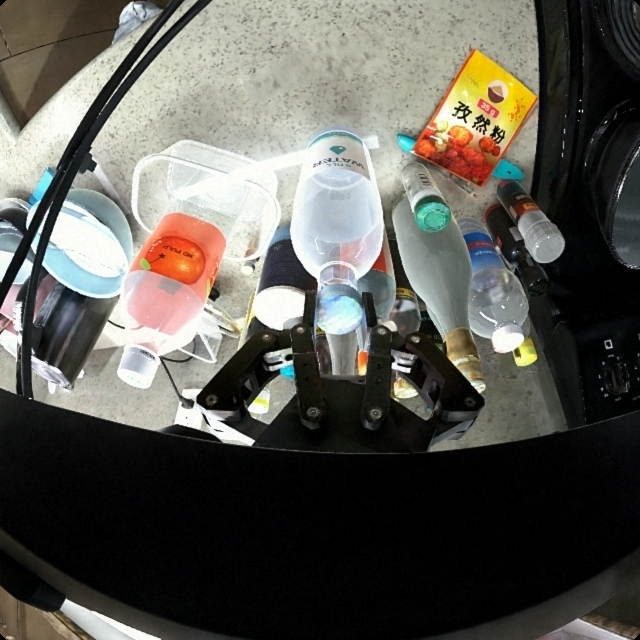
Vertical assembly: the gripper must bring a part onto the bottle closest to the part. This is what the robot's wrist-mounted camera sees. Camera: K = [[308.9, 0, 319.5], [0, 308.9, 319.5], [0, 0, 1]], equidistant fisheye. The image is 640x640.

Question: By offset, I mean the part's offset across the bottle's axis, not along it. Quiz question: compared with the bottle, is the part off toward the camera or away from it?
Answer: Away from it

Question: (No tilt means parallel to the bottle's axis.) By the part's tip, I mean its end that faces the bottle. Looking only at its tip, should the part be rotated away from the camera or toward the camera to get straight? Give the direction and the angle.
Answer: Toward the camera, 15.2°
